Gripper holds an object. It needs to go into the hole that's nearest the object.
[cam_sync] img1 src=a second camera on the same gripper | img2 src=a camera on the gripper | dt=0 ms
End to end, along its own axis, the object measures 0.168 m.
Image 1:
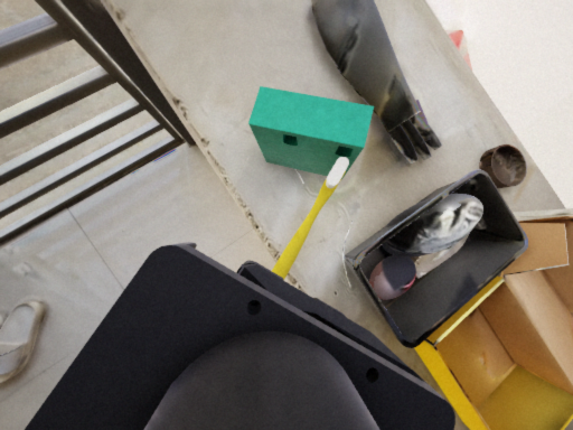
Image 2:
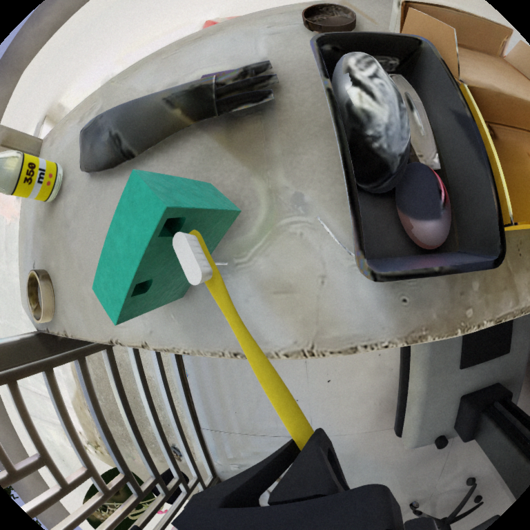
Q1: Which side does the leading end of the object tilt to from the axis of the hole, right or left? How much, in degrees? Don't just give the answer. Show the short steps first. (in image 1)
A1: Leading end at (343, 160)
50 mm back along its center line: (317, 206)
If it were straight, that would be at (330, 213)
The difference has a component of 14.4 px left
At about 1.18 px/mm, that's 14.4 / 1.18 = 12.2 mm
Its back end leans asin(12.2 / 50) = 14° that way, so its leading end points right
Answer: right, 14°
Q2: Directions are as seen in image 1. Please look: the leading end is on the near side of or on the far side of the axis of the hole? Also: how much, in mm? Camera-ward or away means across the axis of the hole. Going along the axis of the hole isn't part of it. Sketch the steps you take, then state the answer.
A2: Image 1: leading end at (343, 160), hole at (343, 151)
Image 2: leading end at (184, 232), hole at (172, 227)
Let g be the gap along the axis, d the offset away from image 1's camera, and s the offset to the right in image 1
s ≈ 1.9 mm
In image 1 it looks 7.5 mm out along the axis: 0.87 g + 0.49 d = 7.5
In image 2 it looks 2.6 mm across the axis (right is positive): 0.64 d + 0.77 s = 2.6
Solving: g = 7.6 mm, d = 1.8 mm
Answer: far side, 1.8 mm
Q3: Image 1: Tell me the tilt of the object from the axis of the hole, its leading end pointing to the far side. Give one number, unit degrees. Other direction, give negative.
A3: 9
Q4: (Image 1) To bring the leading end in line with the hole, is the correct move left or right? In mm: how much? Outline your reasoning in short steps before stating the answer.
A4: Leading end at (343, 160), hole at (343, 151)
Gap along the axis ≈ 7.6 mm
Pushed straight in, it lands at (345, 153)
Its miss has a component of 2.1 px right
Scale that way ≈ 1.13 px/mm
Offset = 2.1 / 1.13 = 1.9 mm
Answer: left, 1.9 mm
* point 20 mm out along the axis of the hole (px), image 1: (338, 172)
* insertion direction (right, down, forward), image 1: [0.27, -0.96, 0.11]
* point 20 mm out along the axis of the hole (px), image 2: (194, 251)
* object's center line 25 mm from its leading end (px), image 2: (203, 273)
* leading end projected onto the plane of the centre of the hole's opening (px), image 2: (176, 224)
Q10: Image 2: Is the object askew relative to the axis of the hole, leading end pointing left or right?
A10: right
